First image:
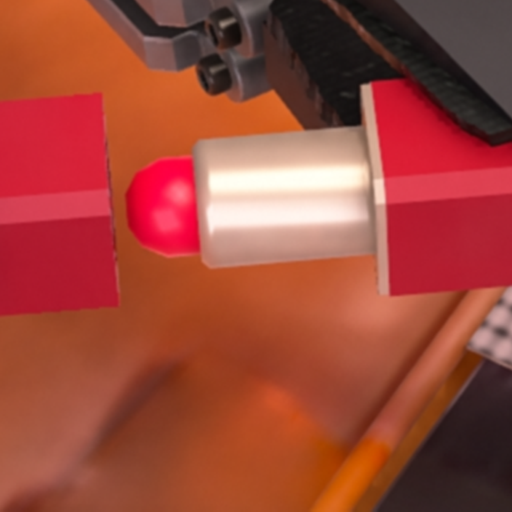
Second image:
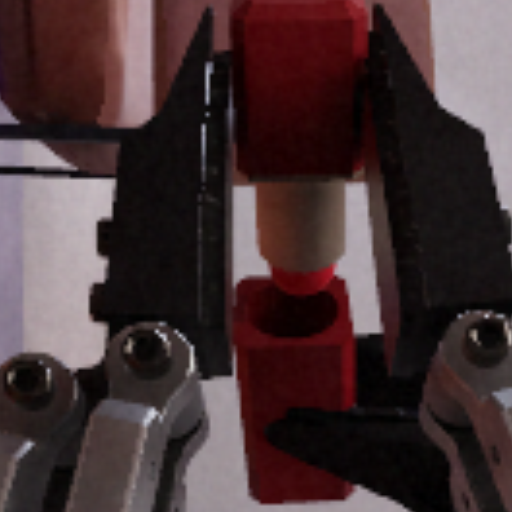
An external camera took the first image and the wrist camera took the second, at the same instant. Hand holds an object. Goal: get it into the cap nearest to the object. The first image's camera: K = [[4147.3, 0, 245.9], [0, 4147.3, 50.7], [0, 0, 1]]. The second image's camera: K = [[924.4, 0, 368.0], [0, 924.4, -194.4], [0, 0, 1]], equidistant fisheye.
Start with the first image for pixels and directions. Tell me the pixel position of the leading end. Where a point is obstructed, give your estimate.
(126, 210)

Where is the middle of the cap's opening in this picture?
(110, 199)

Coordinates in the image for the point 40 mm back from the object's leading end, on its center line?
(456, 182)

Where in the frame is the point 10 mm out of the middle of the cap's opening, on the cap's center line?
(192, 192)

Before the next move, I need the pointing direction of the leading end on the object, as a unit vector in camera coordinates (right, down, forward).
[-1.00, 0.09, -0.02]

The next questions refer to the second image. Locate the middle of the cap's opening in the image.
(292, 309)

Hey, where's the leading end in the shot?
(302, 287)

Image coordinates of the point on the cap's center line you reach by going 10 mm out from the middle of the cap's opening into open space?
(290, 266)

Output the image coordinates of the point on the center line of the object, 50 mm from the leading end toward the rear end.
(297, 39)

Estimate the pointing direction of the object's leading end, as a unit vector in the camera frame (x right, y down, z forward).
[-0.01, 0.99, 0.14]

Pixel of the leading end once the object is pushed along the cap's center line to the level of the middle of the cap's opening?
(303, 294)

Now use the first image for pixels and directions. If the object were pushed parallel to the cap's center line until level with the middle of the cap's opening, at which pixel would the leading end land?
(111, 212)

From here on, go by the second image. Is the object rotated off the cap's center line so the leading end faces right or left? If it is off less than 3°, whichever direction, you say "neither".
neither

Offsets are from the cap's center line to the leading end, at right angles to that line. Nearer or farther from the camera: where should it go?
nearer

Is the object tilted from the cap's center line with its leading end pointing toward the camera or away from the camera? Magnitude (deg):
0°

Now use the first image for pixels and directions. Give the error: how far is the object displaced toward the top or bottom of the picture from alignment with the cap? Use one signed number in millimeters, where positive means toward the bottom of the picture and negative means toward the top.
+1.6 mm

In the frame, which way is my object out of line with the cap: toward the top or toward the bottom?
bottom

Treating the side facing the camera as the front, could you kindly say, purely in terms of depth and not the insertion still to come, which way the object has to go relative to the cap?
Toward the back
